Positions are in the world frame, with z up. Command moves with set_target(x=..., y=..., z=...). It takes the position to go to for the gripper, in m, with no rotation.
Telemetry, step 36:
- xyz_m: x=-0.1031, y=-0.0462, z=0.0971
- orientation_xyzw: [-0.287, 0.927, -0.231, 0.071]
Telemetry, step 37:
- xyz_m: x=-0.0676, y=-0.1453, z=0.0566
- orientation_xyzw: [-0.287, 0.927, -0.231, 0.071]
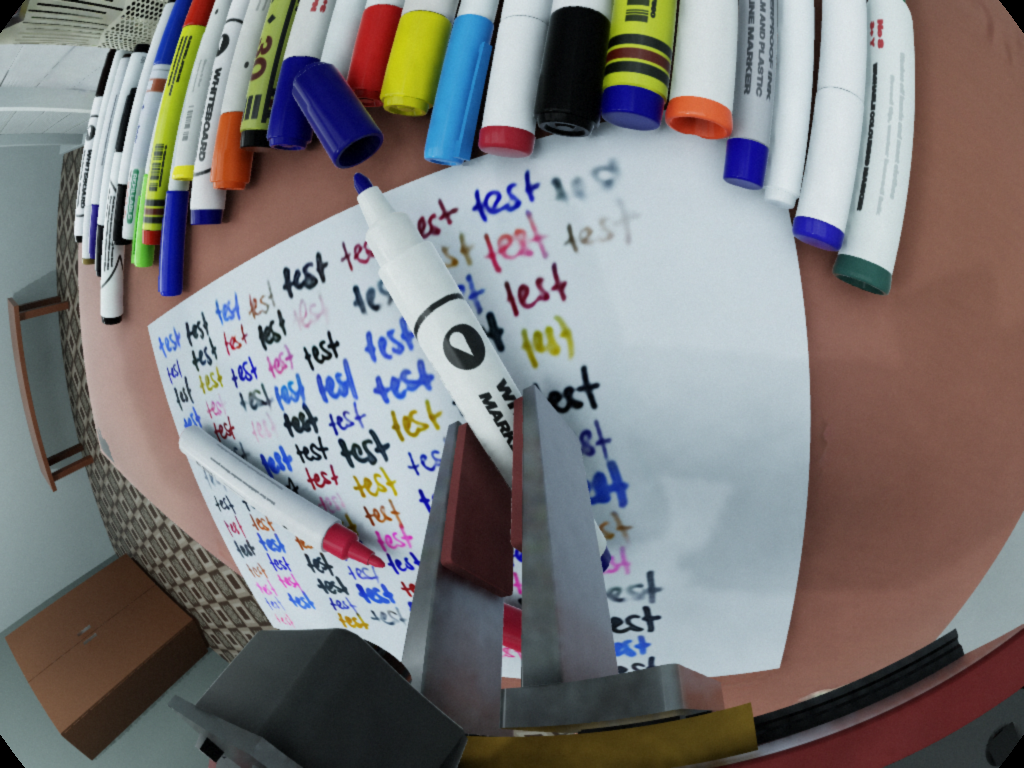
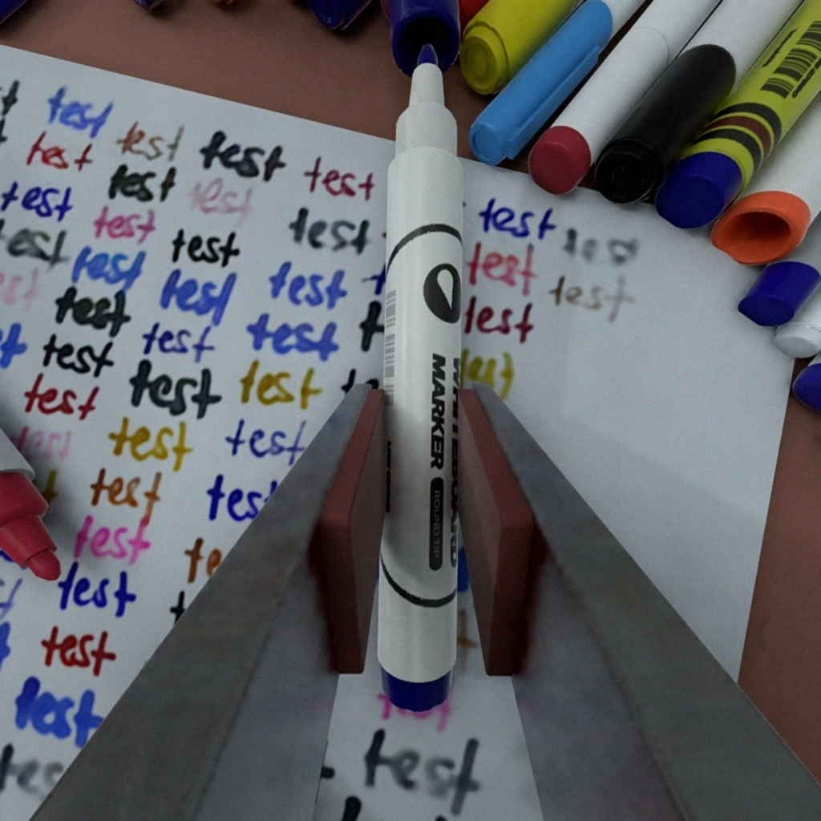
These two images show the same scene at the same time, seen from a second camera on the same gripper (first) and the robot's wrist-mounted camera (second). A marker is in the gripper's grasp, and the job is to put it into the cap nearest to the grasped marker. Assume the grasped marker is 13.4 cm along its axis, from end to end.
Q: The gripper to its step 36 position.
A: set_target(x=-0.1031, y=-0.0462, z=0.0971)
